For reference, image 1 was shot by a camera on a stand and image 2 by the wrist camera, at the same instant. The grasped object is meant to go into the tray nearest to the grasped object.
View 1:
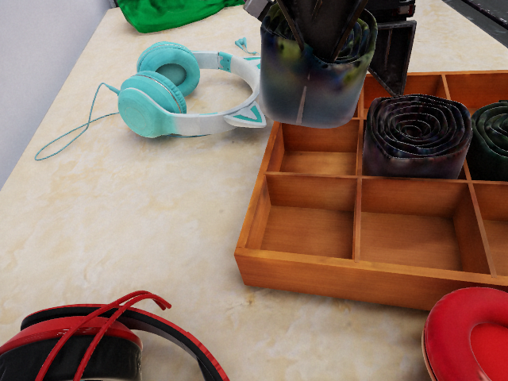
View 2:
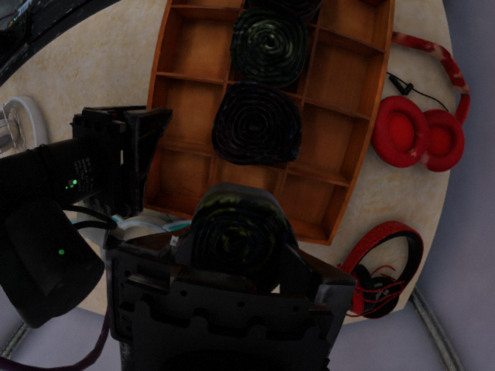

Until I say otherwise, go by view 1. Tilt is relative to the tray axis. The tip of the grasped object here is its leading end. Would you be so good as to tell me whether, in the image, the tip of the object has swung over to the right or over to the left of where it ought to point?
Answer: It has swung 10.6° over to the left.
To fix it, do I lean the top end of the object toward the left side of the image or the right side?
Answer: Left side
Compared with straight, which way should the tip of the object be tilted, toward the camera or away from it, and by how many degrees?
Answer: Toward the camera, 4.3°
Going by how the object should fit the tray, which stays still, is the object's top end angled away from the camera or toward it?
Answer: The top end is angled 4.3 degrees toward the camera.
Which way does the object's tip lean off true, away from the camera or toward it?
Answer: Away
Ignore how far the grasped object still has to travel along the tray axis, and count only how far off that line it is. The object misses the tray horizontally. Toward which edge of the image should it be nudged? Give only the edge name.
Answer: right
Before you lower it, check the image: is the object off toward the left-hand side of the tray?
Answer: Yes
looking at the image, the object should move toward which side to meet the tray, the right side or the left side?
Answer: the right side
